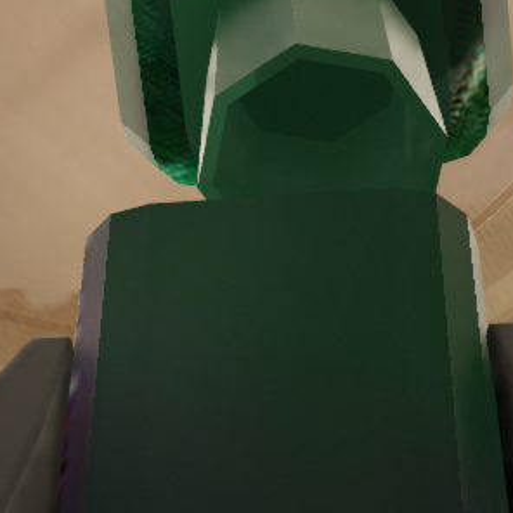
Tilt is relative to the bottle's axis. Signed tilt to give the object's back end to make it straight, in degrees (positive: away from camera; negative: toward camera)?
-14.1°
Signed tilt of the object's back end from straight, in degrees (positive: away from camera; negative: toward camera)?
+14.1°
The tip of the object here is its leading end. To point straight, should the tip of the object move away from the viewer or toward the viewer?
away
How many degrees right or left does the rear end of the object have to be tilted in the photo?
1.7° right.
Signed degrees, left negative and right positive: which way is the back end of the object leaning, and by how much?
-1.7°
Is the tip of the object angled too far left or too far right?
Too far right
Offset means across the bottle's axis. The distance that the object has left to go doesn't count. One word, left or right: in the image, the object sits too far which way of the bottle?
left
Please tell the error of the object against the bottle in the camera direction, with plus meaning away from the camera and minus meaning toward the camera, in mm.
+3.4 mm
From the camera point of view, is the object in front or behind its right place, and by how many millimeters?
Behind, 3.4 mm
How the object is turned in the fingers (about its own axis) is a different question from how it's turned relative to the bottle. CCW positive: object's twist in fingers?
+3.9°
